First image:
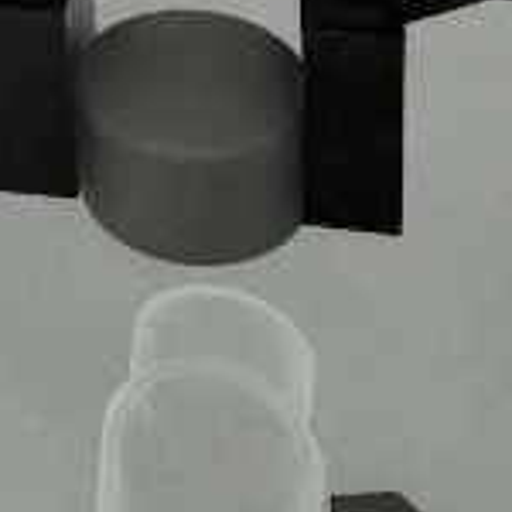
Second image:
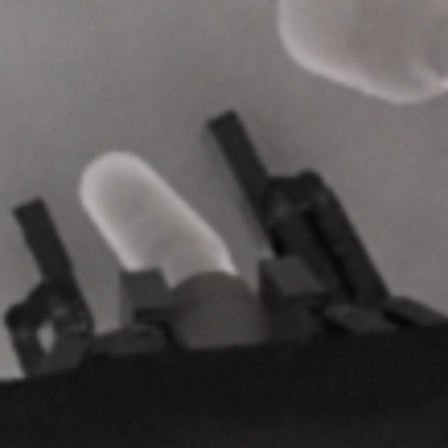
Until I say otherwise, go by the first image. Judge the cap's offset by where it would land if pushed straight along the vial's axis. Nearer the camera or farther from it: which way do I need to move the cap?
Nearer the camera.

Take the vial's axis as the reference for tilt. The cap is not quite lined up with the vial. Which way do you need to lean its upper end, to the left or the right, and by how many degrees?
To the right, 5°

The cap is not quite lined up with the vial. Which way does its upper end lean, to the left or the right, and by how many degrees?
To the left, 5°

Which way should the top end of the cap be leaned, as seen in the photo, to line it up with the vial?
Right

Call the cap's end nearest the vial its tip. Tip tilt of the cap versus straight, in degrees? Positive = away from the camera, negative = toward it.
+3°

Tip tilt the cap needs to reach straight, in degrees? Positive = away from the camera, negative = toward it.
-3°

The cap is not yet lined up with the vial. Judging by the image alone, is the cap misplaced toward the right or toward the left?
Toward the left

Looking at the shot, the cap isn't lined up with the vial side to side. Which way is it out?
Left
